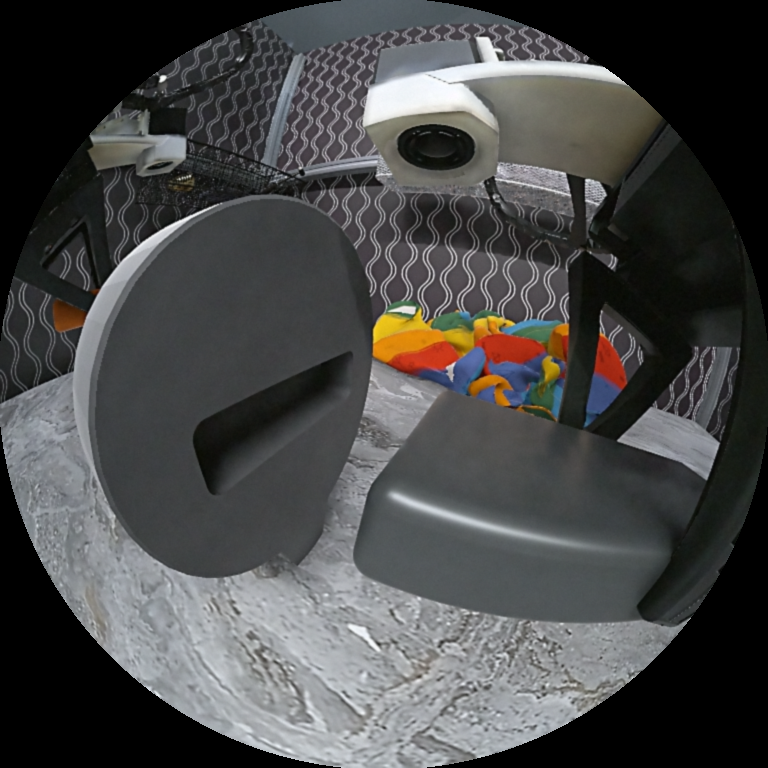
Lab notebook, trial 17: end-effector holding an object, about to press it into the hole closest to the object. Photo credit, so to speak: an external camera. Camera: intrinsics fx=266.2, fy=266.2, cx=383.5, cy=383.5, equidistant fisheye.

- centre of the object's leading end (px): (412, 444)
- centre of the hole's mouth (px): (297, 406)
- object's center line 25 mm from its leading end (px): (512, 475)
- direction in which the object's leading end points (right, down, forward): [-0.92, -0.28, 0.28]
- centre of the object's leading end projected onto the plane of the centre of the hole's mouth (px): (293, 407)
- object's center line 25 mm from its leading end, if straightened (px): (514, 470)
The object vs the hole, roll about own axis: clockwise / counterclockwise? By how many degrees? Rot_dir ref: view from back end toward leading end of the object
10 deg clockwise
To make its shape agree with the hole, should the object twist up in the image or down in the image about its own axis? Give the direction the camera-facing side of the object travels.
down
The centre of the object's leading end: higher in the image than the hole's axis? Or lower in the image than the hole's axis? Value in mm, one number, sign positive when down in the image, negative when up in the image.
1
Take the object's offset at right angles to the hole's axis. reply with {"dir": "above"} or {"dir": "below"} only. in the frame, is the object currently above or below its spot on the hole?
{"dir": "below"}
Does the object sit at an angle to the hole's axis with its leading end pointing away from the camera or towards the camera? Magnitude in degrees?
1 deg towards
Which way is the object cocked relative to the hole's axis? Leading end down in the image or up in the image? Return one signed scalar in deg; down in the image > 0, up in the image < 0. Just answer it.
-3
